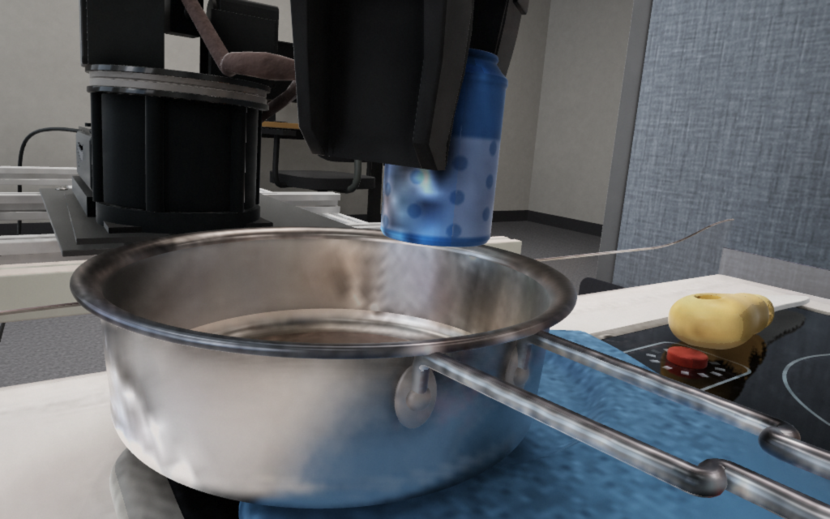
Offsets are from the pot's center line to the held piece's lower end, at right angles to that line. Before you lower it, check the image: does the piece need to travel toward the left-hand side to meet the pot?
Yes
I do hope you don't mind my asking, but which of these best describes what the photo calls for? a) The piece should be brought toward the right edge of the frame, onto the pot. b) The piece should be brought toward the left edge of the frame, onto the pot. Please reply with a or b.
b
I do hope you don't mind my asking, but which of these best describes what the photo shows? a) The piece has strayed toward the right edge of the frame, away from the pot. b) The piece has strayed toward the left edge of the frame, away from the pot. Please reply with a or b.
a
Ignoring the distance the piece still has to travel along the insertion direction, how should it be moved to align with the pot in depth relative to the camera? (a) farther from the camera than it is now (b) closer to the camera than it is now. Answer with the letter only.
a
